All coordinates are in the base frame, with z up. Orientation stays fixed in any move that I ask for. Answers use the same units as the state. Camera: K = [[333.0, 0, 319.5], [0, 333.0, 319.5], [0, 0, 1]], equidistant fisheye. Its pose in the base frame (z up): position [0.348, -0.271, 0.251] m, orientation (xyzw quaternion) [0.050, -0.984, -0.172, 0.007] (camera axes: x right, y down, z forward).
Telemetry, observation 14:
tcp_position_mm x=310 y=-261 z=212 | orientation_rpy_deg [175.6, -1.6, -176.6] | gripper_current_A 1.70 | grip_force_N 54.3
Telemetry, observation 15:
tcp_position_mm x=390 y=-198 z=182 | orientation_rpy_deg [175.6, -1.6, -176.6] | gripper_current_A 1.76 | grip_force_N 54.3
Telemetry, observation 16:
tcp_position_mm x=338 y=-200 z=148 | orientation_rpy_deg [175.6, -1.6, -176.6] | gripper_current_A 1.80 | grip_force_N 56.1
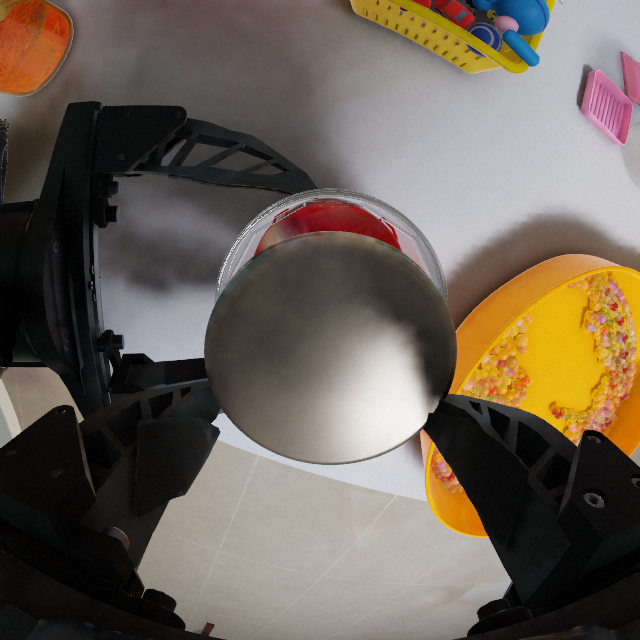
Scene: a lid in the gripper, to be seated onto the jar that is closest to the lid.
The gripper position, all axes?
x=338 y=-200 z=148
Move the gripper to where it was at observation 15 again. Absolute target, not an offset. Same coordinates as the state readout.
x=390 y=-198 z=182
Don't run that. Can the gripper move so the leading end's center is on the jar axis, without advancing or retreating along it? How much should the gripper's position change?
x=1 y=-14 z=0
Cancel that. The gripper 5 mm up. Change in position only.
x=0 y=0 z=5
